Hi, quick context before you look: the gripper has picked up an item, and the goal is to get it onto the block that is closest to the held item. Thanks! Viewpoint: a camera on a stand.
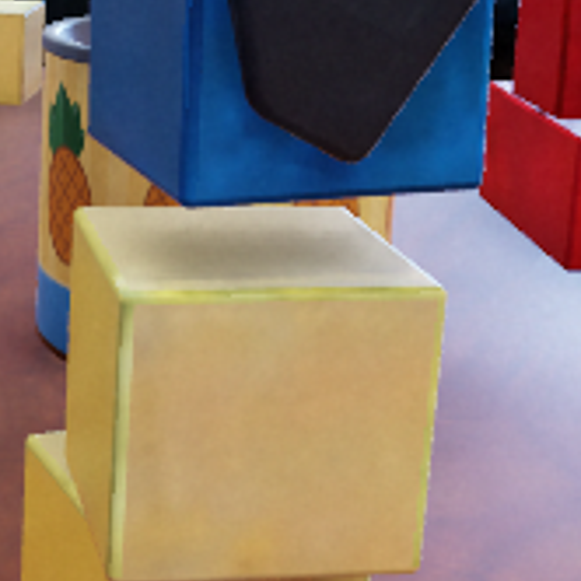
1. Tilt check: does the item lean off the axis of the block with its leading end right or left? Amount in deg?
right, 1.1°
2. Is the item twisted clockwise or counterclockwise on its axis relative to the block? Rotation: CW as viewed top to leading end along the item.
counterclockwise
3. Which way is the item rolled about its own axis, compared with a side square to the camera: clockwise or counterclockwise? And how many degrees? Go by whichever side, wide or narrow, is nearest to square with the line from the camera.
counterclockwise, 24.3°
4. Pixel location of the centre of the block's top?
(244, 243)
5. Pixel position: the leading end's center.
(273, 163)
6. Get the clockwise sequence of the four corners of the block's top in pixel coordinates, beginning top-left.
(65, 205), (343, 202), (453, 288), (123, 294)
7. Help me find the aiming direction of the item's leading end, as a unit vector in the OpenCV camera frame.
[-0.01, 0.98, 0.21]
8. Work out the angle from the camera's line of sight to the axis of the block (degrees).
73.2°
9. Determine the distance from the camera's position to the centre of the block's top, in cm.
16.3 cm
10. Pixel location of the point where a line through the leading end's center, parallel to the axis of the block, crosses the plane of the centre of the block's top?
(267, 248)
